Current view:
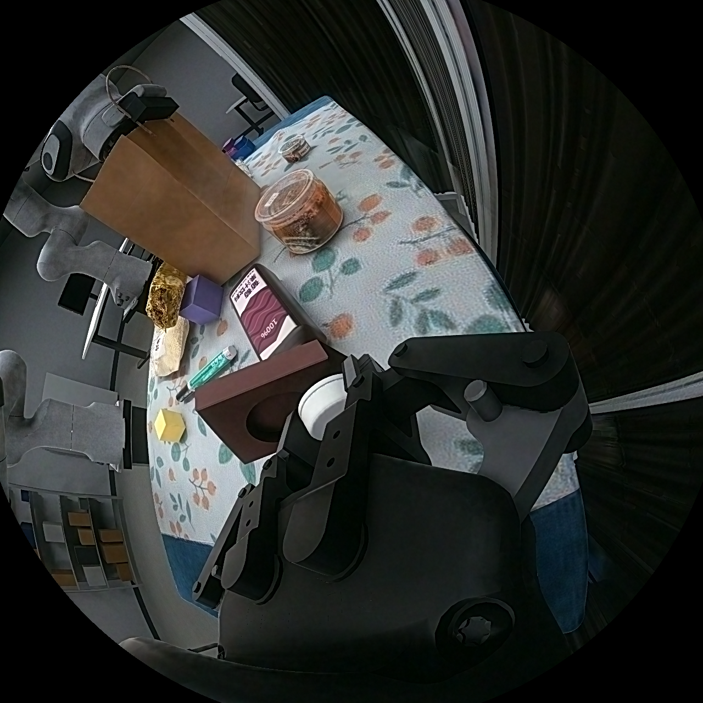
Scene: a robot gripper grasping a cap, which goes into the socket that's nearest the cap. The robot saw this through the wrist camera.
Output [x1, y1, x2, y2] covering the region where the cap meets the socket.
[150, 250, 400, 500]
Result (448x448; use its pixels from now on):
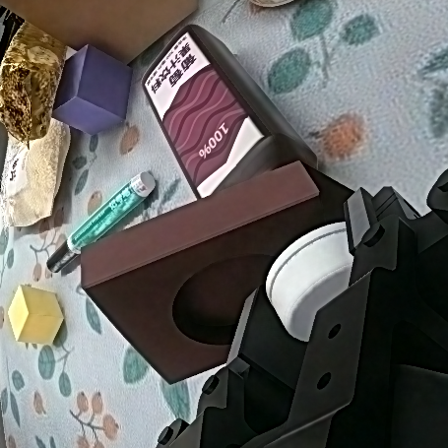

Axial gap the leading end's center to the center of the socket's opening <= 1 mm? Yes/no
No

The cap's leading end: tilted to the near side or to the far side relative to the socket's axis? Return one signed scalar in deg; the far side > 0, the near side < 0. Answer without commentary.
-3.6

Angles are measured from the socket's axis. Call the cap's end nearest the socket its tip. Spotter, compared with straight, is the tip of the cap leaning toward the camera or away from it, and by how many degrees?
Toward the camera, 3.6°

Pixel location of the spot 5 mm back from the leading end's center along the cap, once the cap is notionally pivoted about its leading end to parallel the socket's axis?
[332, 280]

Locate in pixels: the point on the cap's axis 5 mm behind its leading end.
[332, 281]

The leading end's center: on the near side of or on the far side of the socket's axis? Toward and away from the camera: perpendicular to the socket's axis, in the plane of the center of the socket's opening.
Near side

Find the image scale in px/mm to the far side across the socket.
2.0

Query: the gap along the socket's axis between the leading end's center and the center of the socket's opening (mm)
9 mm

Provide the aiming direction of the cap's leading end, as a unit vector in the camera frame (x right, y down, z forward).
[-0.47, -0.60, 0.65]

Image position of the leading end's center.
[325, 268]

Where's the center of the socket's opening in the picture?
[238, 303]

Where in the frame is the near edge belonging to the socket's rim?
[214, 262]

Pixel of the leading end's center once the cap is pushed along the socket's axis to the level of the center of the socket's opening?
[314, 249]

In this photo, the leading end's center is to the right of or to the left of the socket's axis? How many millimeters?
Right, 29 mm

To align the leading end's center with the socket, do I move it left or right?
Left
